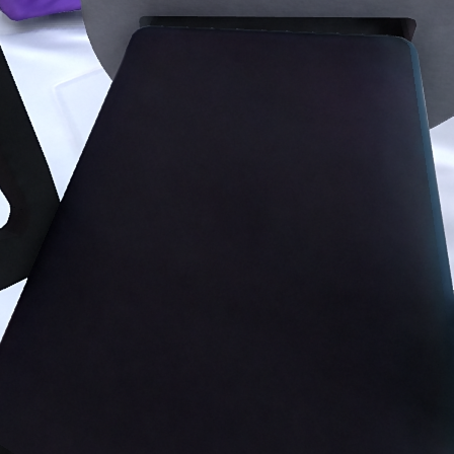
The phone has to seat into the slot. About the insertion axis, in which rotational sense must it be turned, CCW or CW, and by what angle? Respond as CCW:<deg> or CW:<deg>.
CCW:2

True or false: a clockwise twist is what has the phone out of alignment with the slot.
True

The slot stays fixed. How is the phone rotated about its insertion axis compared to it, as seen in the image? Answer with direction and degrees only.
clockwise 2 degrees

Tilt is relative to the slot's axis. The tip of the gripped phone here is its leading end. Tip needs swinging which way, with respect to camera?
Away from the camera.
